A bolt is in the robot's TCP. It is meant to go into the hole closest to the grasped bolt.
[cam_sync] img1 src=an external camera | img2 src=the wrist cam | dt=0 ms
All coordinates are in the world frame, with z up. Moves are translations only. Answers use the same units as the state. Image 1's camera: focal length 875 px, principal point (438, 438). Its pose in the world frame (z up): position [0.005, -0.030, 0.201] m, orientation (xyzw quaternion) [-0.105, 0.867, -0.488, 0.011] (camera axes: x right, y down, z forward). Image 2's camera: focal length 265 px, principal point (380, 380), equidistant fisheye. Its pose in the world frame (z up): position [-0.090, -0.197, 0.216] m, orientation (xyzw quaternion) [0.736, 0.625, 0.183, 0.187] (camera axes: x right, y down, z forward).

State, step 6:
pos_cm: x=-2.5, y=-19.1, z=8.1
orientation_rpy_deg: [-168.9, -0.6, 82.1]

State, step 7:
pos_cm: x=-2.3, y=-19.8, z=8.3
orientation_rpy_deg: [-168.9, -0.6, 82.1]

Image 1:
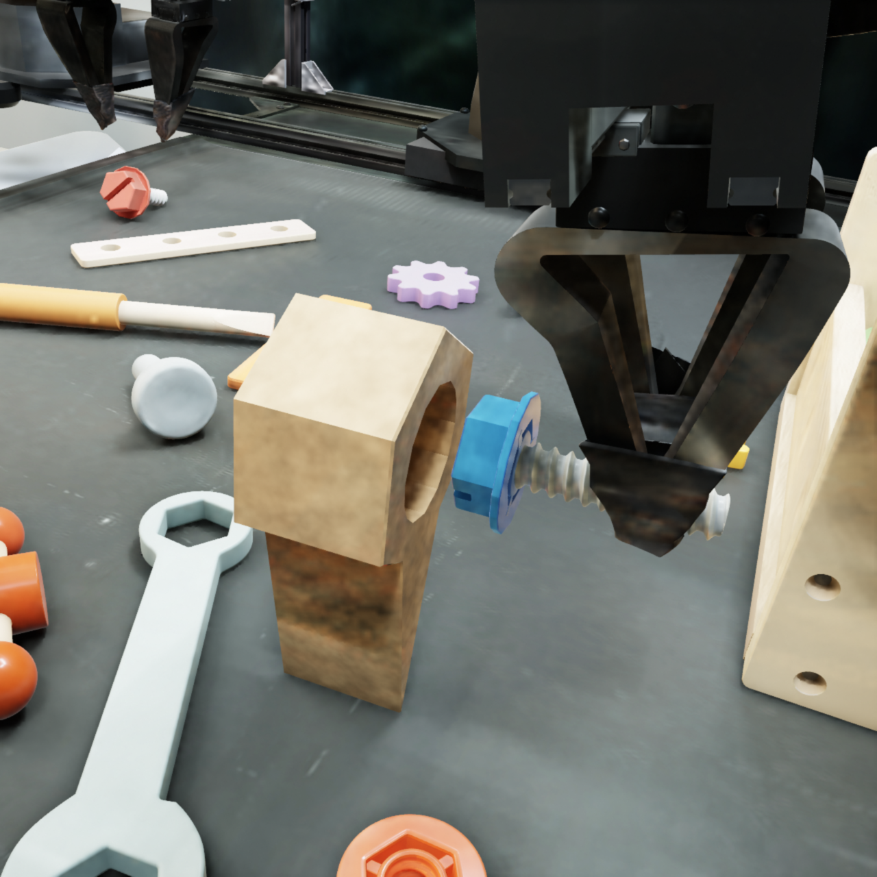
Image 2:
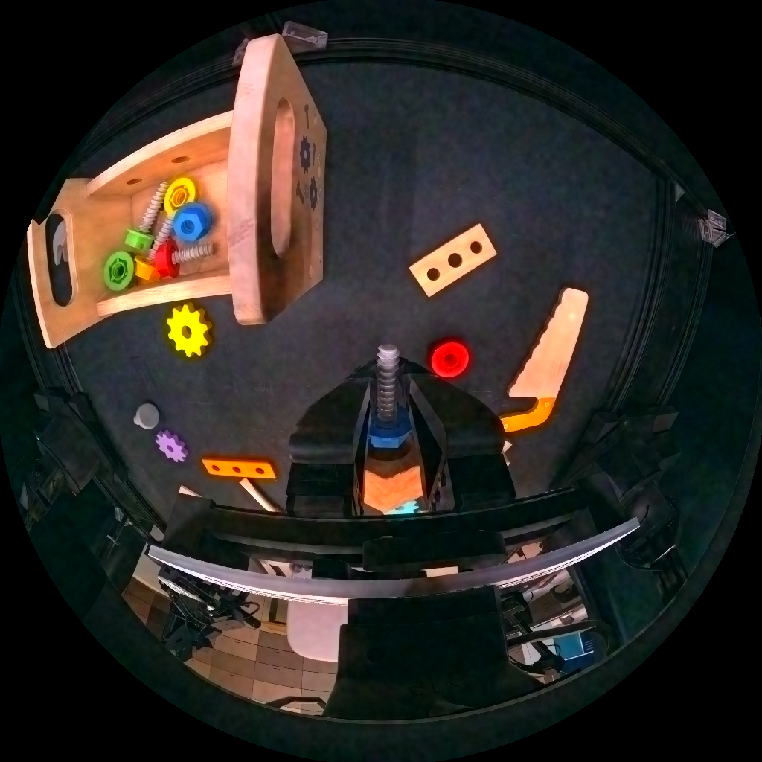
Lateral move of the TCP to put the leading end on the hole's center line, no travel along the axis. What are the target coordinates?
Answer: x=-2.3, y=-19.8, z=8.0

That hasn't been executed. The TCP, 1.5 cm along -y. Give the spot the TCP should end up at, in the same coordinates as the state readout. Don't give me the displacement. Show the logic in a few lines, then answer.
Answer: Now at x=-2.3, y=-19.8, z=8.3
Move by x=0.0, y=-1.5, z=0.0
x: -2.3 + 0.0 = -2.3
y: -19.8 - 1.5 = -21.3
z: 8.3 + 0.0 = 8.3
So: x=-2.3, y=-21.3, z=8.3

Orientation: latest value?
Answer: [-168.9, -0.6, 82.1]
